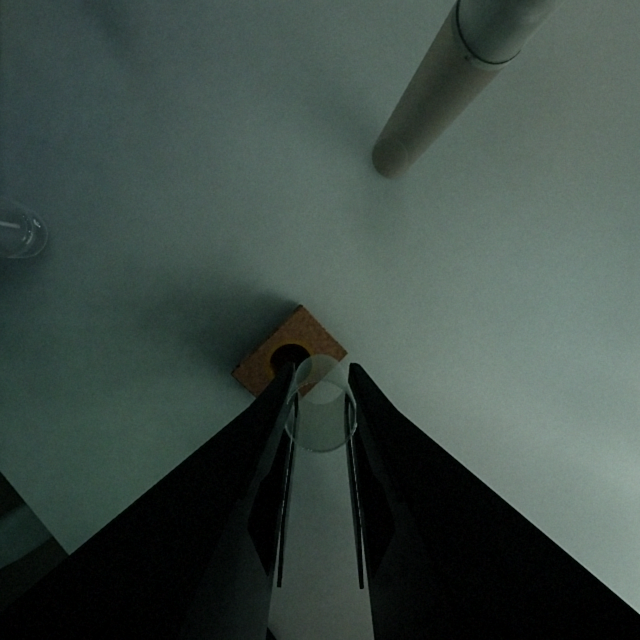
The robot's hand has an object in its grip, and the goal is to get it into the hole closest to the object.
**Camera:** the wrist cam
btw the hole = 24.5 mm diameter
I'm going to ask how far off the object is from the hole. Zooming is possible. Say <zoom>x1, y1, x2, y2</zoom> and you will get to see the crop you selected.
<zoom>230, 320, 370, 460</zoom>
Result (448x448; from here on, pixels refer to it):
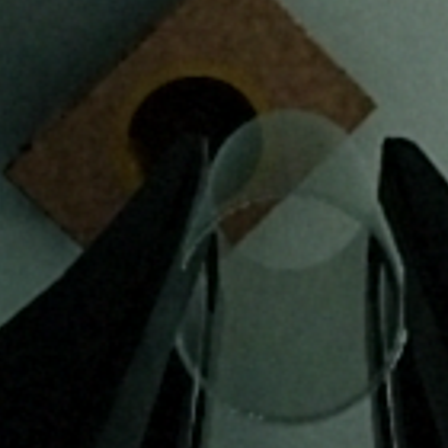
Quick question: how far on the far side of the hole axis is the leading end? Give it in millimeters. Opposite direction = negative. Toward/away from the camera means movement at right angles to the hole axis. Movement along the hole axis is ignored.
3.3
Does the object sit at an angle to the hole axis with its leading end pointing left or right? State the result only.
Right
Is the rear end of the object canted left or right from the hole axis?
Left
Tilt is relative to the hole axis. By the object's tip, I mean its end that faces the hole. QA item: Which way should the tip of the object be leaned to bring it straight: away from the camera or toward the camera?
The tip should be leaned 5.2° toward the camera.
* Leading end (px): [289, 189]
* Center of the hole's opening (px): [195, 143]
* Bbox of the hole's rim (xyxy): [126, 76, 263, 209]
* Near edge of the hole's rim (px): [178, 78]
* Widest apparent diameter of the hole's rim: 138 px
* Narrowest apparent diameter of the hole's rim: 131 px
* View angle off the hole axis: 15.5°
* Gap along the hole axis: 26.8 mm
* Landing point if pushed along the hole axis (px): [267, 141]
